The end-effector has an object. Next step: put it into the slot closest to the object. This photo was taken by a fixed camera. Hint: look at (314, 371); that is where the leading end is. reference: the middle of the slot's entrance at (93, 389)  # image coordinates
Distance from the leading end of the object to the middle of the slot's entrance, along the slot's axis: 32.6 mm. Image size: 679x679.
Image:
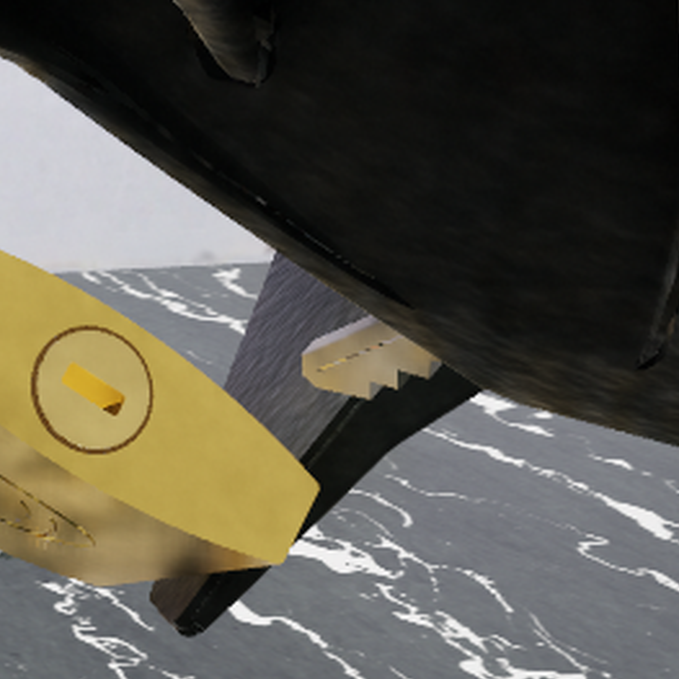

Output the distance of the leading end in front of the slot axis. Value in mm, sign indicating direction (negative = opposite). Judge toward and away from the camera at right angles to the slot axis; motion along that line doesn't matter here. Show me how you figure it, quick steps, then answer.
Leading end at (314, 371), slot at (93, 389)
Gap along the axis ≈ 32.6 mm
Pushed straight in, it lands at (115, 433)
Its miss has a component of 5.2 px away from the viewer
Scale that way ≈ 10.07 px/mm
Offset = 5.2 / 10.07 = 0.5 mm
So: -0.5
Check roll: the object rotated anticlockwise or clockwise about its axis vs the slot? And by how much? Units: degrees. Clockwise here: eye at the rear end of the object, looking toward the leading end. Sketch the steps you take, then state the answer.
Across its leading end, its midline runs from (296, 355) to (332, 387)
Matched to the slot, that would run from (294, 359) to (334, 384)
So it's rolled about 11° clockwise
So: clockwise, 11°
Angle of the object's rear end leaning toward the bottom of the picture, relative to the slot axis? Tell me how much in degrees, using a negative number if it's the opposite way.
-2
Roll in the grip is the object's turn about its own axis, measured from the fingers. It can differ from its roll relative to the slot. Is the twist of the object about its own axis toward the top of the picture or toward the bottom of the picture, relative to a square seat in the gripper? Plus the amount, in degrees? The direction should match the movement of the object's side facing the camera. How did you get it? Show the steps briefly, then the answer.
Across its leading end, its midline runs from (296, 355) to (332, 387)
Square in the fingers, that would run from (294, 358) to (334, 384)
So it's rolled about 10° toward the top of the picture
So: up, 10°
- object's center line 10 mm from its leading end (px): (392, 341)
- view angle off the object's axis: 32°
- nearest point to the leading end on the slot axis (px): (286, 316)
